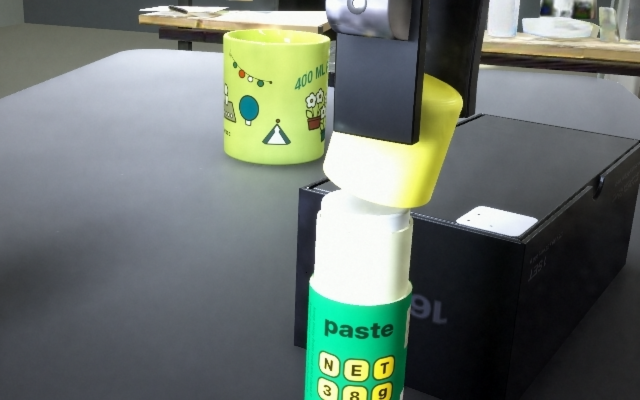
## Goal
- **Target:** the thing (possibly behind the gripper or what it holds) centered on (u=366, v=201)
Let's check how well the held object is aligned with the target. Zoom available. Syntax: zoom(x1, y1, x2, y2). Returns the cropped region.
zoom(260, 90, 450, 280)
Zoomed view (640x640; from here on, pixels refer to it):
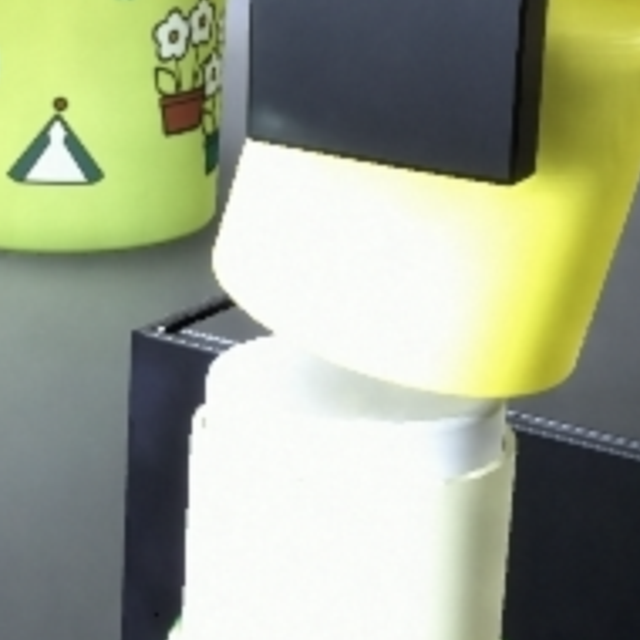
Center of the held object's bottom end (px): (394, 305)
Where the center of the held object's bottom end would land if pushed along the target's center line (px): (389, 379)
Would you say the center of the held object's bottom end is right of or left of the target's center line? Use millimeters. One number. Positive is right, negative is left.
2.6
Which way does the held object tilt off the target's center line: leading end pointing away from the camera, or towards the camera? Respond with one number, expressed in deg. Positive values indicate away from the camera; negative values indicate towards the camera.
5
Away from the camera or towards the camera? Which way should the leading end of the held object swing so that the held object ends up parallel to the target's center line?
Towards
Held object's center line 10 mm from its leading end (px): (429, 195)
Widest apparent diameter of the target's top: 302 px
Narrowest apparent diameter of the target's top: 96 px
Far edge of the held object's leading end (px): (401, 238)
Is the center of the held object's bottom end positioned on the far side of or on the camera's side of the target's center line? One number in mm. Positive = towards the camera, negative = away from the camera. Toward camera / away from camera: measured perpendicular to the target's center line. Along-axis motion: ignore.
0.8
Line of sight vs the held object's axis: 68°
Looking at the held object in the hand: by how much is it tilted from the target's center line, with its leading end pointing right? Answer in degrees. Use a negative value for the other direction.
-13
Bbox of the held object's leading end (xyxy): [212, 222, 575, 398]
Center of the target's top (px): (357, 374)
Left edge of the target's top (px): (206, 364)
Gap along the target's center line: 6.3 mm
